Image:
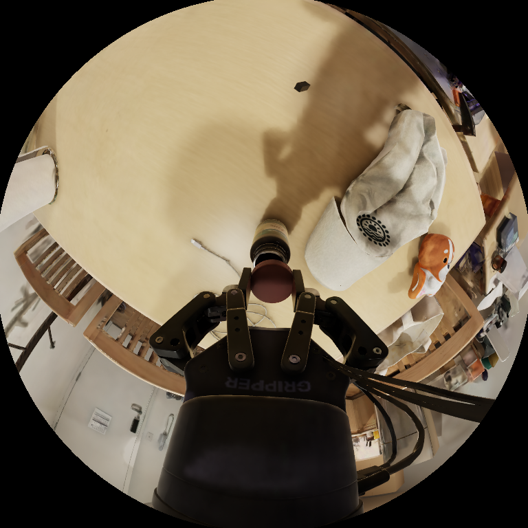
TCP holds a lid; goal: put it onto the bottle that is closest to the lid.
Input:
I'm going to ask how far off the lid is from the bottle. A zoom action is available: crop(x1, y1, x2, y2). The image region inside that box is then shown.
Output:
crop(230, 220, 330, 320)
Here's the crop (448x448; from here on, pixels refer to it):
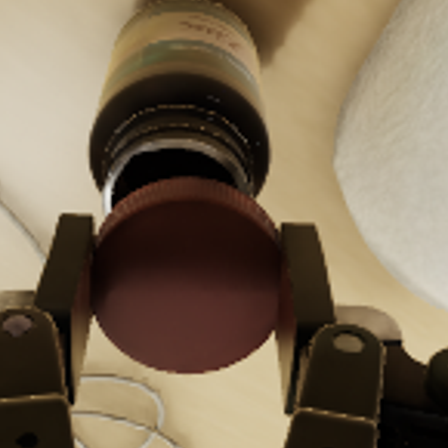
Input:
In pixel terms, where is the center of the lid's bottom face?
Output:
(188, 267)
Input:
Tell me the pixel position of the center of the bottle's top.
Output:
(176, 206)
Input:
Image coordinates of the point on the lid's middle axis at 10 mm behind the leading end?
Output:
(187, 290)
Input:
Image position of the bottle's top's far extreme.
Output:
(173, 266)
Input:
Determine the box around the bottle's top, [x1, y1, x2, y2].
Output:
[102, 140, 251, 265]
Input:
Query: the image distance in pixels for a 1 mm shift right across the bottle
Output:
4.3
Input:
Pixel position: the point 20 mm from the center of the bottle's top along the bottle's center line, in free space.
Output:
(173, 256)
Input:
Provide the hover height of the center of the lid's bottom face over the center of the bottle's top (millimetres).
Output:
23.4
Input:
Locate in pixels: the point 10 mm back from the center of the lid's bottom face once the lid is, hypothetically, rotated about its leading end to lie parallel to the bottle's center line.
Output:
(187, 297)
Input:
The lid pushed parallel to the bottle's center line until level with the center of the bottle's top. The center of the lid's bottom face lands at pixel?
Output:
(190, 207)
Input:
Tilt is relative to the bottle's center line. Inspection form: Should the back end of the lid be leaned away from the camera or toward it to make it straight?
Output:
The back end should be leaned 9.1° away from the camera.
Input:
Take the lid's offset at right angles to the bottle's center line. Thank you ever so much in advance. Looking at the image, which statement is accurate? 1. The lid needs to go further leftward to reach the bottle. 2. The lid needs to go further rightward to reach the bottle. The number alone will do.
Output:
1
